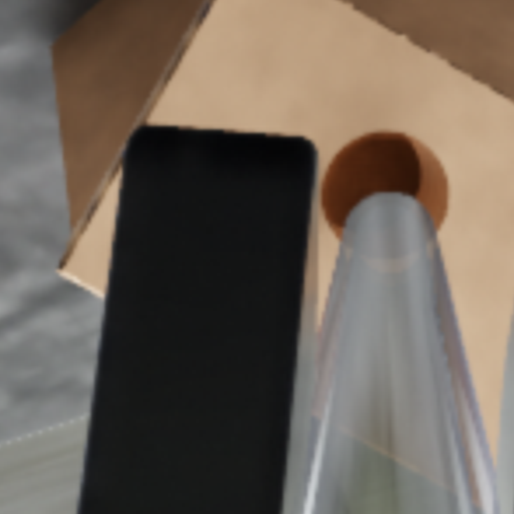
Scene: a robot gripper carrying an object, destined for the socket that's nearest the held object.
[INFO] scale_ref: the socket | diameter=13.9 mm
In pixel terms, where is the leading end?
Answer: [389, 238]

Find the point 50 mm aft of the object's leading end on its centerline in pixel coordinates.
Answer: [389, 283]

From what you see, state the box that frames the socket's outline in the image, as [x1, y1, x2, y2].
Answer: [321, 131, 449, 259]

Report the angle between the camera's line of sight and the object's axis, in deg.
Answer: 4.6°

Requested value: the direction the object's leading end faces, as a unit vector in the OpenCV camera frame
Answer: [0.01, -0.12, 0.99]

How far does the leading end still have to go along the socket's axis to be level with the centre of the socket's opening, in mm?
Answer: Can't tell exactly when looking along the axis: roughly 0 to 13 mm. A look from the side would help.

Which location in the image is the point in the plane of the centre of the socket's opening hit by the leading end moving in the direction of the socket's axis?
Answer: [389, 238]

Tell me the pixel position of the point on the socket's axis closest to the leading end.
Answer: [385, 195]

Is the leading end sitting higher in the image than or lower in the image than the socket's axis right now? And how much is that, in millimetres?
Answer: Lower, 4.6 mm

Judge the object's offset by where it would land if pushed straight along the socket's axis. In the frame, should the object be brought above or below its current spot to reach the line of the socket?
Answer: Above

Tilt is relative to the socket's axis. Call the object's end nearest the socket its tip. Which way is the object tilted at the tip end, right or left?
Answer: Right

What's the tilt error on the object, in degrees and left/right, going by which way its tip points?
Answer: 5.1° right

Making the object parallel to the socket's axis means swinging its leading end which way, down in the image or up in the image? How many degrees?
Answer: Up, 1.2°

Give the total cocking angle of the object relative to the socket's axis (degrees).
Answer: 5.2°
